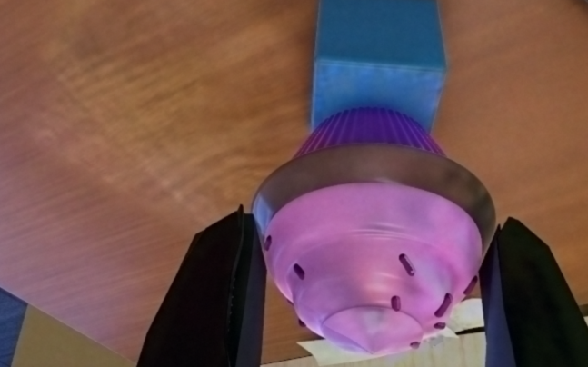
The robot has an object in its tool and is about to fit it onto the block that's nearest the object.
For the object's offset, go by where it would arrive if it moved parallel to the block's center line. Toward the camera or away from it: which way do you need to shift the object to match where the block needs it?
Away
